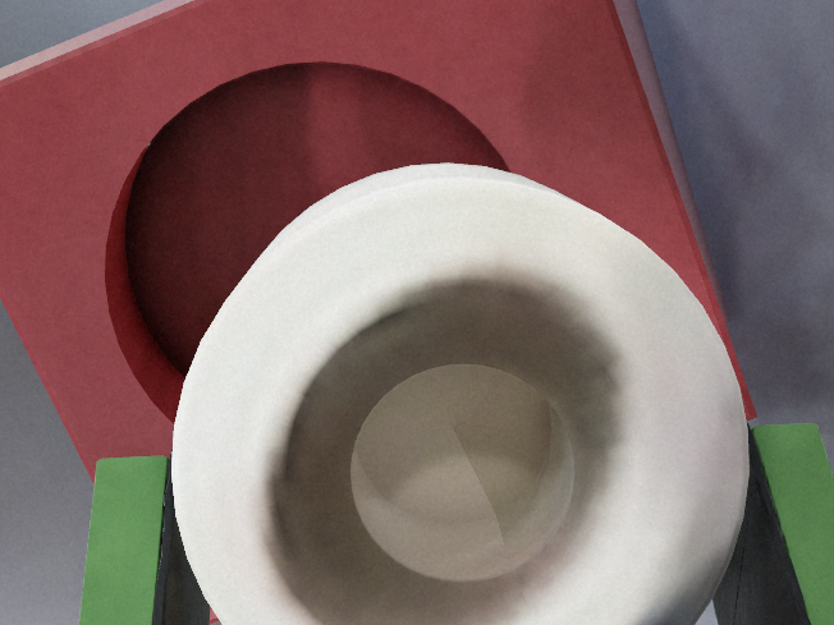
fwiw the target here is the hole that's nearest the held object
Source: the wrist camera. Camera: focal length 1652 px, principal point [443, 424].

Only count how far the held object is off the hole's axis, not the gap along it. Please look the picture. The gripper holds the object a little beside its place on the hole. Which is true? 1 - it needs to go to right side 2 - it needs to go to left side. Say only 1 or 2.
2
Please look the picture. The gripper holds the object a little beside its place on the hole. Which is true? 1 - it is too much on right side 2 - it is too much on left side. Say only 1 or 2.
1
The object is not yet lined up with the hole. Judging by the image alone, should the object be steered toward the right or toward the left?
Toward the left
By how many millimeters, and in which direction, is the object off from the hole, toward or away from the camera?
7.6 mm away from the camera
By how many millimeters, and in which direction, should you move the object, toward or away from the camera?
7.6 mm toward the camera
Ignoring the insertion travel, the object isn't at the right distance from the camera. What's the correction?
Bring it closer to the camera.
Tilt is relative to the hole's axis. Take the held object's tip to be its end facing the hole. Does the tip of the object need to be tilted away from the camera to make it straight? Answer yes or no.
no
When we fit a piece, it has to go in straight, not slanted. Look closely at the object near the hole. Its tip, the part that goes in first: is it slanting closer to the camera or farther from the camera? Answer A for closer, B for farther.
B
